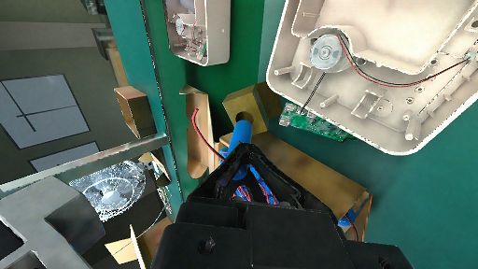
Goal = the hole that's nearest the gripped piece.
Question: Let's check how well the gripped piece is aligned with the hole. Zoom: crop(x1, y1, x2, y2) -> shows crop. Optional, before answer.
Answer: crop(200, 80, 300, 180)
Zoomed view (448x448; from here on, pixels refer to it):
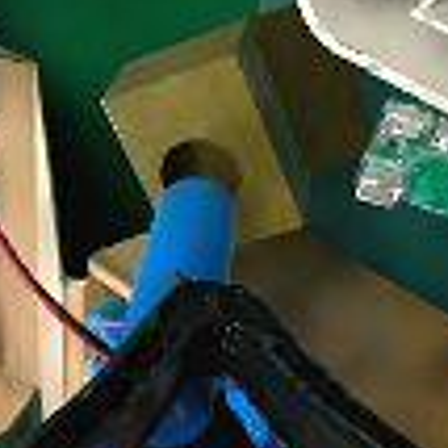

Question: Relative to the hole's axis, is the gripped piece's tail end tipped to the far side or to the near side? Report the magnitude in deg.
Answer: Near side, 1°

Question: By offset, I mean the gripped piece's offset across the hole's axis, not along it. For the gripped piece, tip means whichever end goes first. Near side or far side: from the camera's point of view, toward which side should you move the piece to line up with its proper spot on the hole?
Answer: Near side

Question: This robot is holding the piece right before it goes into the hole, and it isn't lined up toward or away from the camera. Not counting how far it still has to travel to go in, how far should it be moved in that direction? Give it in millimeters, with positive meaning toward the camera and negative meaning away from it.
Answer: +5.5 mm

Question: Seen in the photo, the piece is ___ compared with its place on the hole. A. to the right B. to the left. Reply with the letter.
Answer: A

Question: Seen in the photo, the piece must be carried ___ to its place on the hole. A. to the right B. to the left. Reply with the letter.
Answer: B

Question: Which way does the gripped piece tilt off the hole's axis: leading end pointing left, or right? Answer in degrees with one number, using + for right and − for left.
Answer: -3

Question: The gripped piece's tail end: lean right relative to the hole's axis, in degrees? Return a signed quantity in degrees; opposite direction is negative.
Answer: 3
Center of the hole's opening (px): (200, 176)
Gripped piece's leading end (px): (196, 211)
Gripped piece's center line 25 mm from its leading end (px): (184, 272)
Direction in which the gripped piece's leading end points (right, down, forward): [0.12, -0.53, 0.84]
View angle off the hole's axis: 29°
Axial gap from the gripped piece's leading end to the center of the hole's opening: 6.5 mm
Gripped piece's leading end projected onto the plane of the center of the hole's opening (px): (201, 198)
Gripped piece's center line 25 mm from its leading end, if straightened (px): (178, 272)
